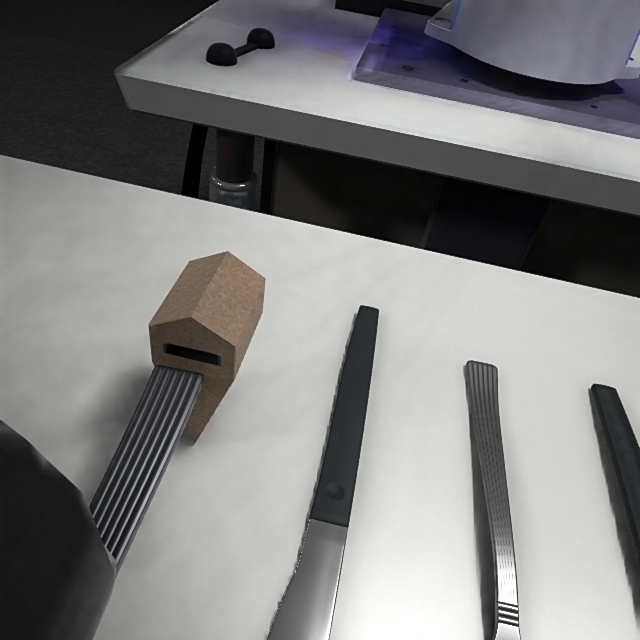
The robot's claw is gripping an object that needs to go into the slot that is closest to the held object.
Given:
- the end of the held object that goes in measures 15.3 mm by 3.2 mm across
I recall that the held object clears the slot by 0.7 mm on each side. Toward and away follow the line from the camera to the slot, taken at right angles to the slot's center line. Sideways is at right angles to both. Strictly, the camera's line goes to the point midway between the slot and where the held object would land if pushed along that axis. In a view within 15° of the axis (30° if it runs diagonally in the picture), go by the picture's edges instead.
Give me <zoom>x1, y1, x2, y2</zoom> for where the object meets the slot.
<zoom>70, 310, 300, 540</zoom>
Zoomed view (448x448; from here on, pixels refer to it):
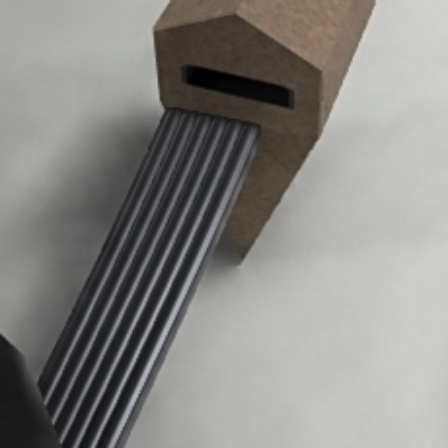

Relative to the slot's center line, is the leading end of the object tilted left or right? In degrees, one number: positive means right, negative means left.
-2

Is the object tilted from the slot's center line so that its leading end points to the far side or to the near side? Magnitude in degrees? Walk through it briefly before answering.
If it were straight, the object would be seen about 52° from end-on
It's seen about 55° from end-on
Its back end leans 55 - 52 = 3° to the far side, so its leading end points to the near side
Answer: 3 deg to the near side

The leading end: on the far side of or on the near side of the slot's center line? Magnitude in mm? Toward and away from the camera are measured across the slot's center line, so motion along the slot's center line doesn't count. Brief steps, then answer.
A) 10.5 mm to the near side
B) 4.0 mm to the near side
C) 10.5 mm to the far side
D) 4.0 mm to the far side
Leading end at (216, 115), slot at (237, 85)
Gap along the axis ≈ 3.9 mm
Pushed straight in, it lands at (225, 98)
Its miss has a component of 16.5 px to the far side
Scale that way ≈ 4.15 px/mm
Offset = 16.5 / 4.15 = 4.0 mm
Answer: D
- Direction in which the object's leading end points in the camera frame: [0.17, -0.69, 0.70]
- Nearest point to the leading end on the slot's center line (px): (228, 103)
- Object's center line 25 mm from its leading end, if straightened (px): (148, 244)
